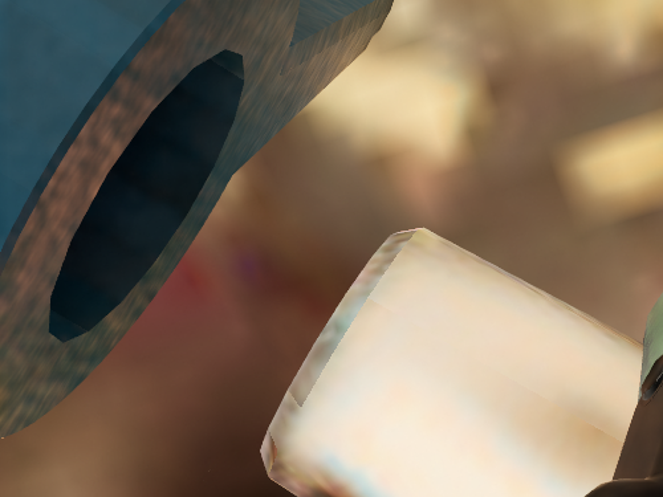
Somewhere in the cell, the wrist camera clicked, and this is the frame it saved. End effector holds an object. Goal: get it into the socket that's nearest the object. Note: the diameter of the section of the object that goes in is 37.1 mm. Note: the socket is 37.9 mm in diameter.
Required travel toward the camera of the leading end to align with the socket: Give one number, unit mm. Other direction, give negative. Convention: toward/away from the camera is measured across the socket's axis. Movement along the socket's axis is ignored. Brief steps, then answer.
Leading end at [330, 342], socket at [153, 198]
Gap along the axis ≈ 25.6 mm
Pushed straight in, it lands at [134, 225]
Its miss has a component of 1.1 px toward the camera
Scale that way ≈ 2.27 px/mm
Offset = 1.1 / 2.27 = 0.5 mm
Answer: -0.5

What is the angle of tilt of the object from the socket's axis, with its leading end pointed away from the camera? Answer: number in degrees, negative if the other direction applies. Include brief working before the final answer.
If it were straight, the object would be seen about 88° from end-on
It's seen about 85° from end-on
Its tail end leans 88 - 85 = 3° toward the camera, so its leading end points away from the camera
Answer: +3
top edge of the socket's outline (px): [243, 56]
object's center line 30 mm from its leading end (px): [551, 474]
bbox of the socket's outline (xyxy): [48, 49, 244, 339]
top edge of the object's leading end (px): [403, 223]
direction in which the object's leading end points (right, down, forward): [-0.86, -0.51, -0.05]
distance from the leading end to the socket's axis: 3.7 mm
